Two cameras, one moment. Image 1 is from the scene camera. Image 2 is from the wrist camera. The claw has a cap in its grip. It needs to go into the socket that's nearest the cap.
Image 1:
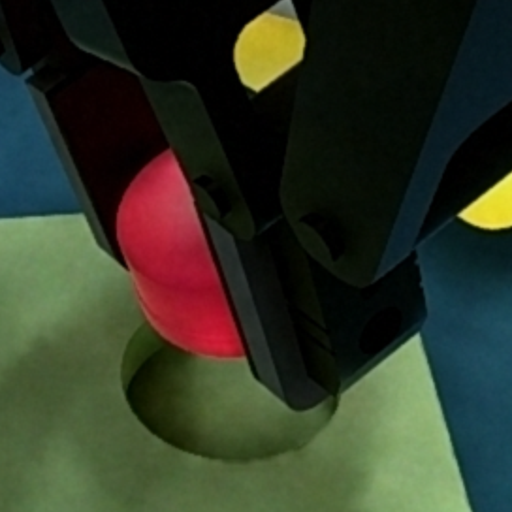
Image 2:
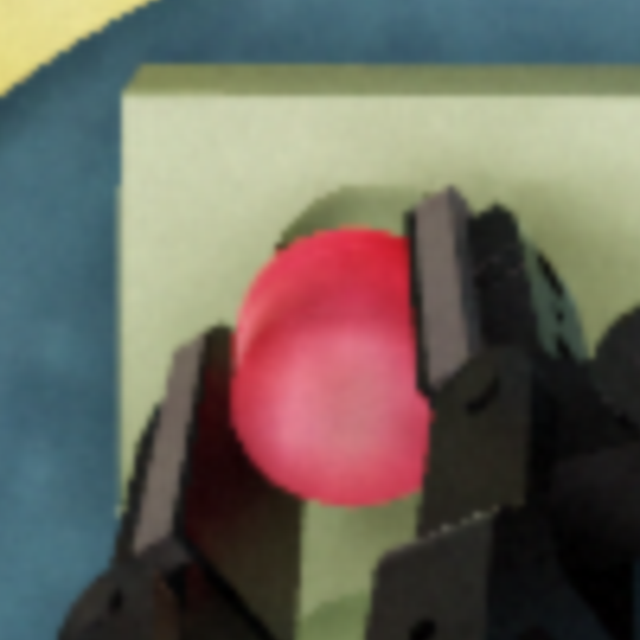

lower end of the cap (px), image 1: [245, 271]
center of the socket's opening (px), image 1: [230, 371]
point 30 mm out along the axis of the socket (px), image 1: [231, 224]
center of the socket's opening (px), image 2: [378, 294]
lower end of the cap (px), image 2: [353, 330]
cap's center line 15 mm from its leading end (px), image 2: [353, 409]
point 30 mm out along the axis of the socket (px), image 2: [377, 392]
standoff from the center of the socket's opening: 17.6 mm
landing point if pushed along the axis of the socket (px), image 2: [356, 277]
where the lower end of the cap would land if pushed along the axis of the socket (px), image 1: [243, 354]
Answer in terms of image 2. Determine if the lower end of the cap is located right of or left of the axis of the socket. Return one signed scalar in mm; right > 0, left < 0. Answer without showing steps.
-3.2
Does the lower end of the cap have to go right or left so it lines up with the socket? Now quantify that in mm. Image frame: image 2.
right, 3.2 mm
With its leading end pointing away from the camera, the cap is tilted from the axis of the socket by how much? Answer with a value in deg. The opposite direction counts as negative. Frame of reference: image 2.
-13
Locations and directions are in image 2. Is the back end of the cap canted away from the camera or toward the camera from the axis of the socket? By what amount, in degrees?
away, 13°
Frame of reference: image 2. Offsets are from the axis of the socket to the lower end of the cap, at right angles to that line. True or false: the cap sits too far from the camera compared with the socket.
False
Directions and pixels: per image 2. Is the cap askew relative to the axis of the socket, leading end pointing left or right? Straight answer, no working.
left
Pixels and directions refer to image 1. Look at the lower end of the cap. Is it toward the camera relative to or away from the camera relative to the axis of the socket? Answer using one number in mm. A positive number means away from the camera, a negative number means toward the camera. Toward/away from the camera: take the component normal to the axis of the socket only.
3.4
